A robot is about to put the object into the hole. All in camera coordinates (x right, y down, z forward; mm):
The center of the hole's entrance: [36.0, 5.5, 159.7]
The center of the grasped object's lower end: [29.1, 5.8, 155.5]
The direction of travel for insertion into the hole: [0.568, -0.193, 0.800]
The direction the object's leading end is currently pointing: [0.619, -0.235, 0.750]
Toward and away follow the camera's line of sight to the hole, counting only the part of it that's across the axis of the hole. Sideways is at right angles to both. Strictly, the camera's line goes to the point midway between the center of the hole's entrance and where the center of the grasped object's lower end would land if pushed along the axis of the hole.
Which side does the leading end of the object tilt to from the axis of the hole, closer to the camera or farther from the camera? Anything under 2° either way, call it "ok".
Closer

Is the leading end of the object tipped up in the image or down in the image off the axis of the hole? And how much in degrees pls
0°

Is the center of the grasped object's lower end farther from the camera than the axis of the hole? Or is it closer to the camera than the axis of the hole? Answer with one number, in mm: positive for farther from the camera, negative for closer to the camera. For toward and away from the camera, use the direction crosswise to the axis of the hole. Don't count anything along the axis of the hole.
2.2

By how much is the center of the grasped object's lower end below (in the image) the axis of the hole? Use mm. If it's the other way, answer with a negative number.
-2.4
